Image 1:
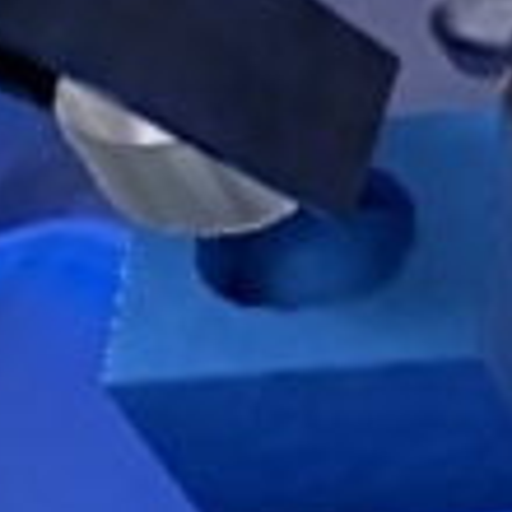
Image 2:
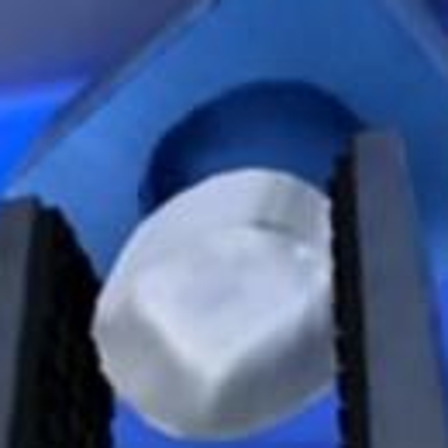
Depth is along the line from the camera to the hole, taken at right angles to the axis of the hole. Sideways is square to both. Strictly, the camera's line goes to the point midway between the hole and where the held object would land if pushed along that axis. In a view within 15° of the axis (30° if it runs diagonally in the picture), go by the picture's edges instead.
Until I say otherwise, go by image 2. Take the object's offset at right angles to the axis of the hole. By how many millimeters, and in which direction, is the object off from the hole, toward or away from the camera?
4.6 mm away from the camera

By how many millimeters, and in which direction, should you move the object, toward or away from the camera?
4.6 mm toward the camera

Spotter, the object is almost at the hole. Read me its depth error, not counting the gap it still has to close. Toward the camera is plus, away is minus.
-4.6 mm
